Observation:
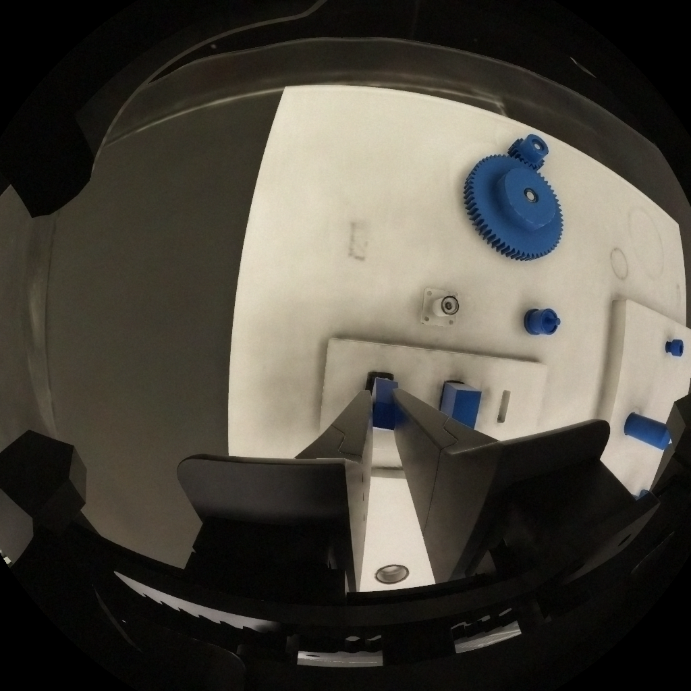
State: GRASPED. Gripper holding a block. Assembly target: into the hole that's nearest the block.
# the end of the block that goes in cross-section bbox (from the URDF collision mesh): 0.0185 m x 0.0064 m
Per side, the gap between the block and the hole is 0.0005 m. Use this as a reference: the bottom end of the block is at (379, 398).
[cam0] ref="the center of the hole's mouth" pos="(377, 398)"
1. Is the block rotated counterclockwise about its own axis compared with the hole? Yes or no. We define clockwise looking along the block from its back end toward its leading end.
No
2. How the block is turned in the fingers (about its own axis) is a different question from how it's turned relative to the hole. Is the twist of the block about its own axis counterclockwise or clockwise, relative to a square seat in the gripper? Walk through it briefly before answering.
Across its leading end, its midline runs from (372, 396) to (385, 399)
Square in the fingers, that would run from (371, 398) to (386, 397)
So it's rolled about 14° clockwise
So: Clockwise
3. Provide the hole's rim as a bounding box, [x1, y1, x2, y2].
[366, 376, 388, 418]
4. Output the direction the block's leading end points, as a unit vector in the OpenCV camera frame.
[0.03, -0.06, 1.00]
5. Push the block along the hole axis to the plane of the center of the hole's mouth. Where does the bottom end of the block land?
(378, 397)
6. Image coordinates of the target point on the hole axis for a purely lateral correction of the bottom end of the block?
(377, 398)
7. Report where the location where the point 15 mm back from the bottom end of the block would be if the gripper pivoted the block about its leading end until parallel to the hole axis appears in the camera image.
(382, 407)
